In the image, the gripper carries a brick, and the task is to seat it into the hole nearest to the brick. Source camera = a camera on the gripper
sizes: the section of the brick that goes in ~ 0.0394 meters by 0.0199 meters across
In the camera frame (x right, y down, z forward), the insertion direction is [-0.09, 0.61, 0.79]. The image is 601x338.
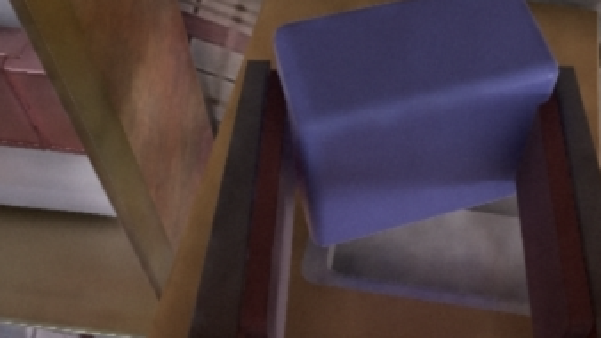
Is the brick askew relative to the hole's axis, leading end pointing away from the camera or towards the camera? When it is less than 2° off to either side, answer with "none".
away

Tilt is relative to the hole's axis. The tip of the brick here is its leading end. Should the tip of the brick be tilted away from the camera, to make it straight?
No
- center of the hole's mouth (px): (444, 232)
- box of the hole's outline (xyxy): [324, 165, 554, 306]
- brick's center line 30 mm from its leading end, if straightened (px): (417, 76)

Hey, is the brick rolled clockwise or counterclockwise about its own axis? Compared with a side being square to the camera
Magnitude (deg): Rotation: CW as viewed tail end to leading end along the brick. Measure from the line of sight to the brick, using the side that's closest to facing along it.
counterclockwise, 23°

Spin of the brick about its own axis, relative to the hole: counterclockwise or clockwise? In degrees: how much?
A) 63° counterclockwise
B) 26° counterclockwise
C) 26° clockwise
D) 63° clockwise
B

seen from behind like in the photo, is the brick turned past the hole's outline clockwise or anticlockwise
anticlockwise

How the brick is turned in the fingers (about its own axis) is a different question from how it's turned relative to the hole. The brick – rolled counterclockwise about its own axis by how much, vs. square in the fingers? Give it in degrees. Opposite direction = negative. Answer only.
+17
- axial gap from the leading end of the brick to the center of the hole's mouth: 18.1 mm
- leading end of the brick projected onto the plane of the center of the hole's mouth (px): (399, 225)
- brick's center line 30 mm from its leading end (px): (414, 84)
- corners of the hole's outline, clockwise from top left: (347, 165), (554, 196), (551, 306), (324, 272)
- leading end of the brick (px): (405, 178)
